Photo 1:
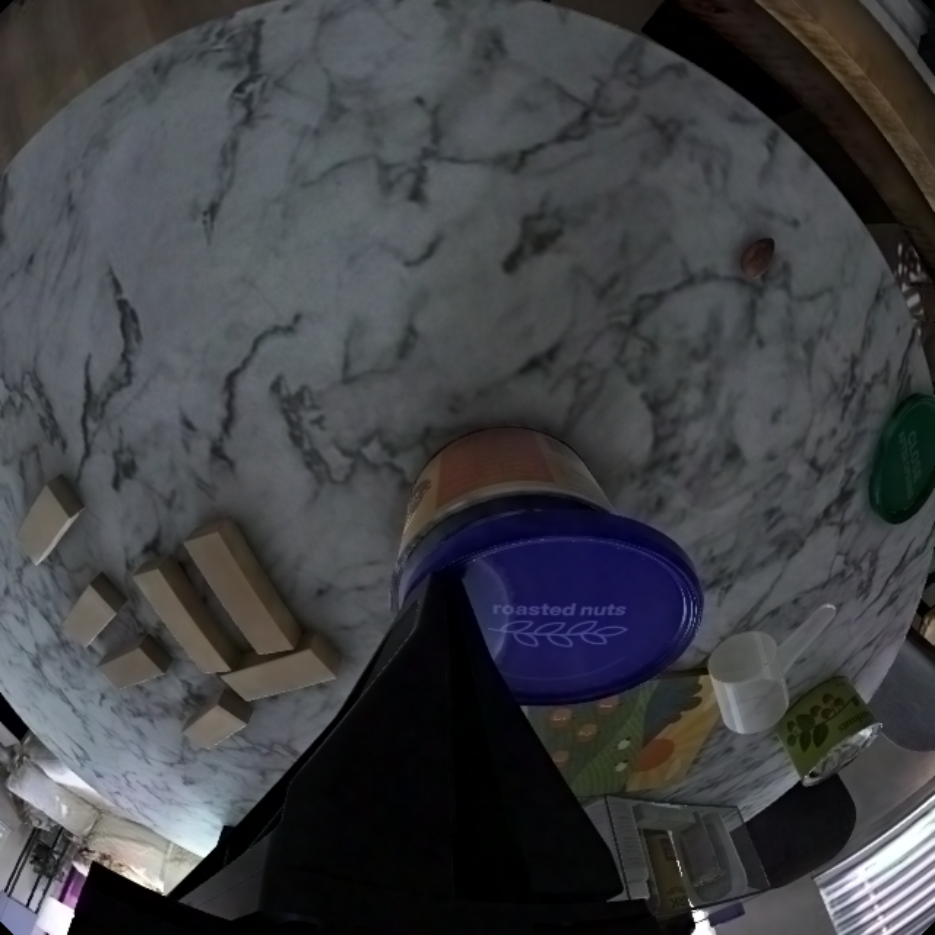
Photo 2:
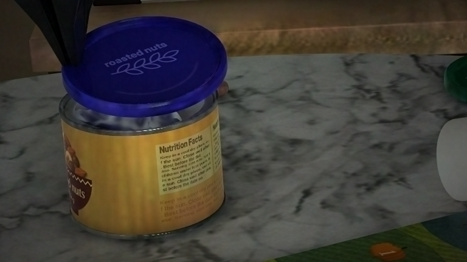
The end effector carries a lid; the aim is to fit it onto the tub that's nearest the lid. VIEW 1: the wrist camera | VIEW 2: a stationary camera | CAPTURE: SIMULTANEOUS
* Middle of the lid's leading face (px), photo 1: [553, 622]
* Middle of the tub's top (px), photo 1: [521, 609]
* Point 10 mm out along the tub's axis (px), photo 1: [525, 630]
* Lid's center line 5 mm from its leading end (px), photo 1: [553, 636]
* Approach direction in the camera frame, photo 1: [-0.02, -0.38, 0.92]
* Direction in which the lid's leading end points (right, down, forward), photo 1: [0.08, -0.56, 0.82]
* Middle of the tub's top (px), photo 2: [138, 99]
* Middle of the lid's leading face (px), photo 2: [144, 70]
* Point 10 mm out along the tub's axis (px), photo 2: [137, 82]
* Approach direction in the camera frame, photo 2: [0.06, 0.92, 0.39]
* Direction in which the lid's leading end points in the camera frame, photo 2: [0.05, 0.81, 0.59]
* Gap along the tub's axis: 13.0 mm
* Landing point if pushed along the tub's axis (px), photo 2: [146, 93]
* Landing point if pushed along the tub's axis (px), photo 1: [546, 595]

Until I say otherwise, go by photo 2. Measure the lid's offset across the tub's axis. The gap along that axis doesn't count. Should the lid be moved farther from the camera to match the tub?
No

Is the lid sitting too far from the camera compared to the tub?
Yes

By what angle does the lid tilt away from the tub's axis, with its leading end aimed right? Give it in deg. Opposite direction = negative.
+1

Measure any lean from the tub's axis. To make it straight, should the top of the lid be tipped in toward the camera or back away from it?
It should be tipped 13 degrees back away from the camera.
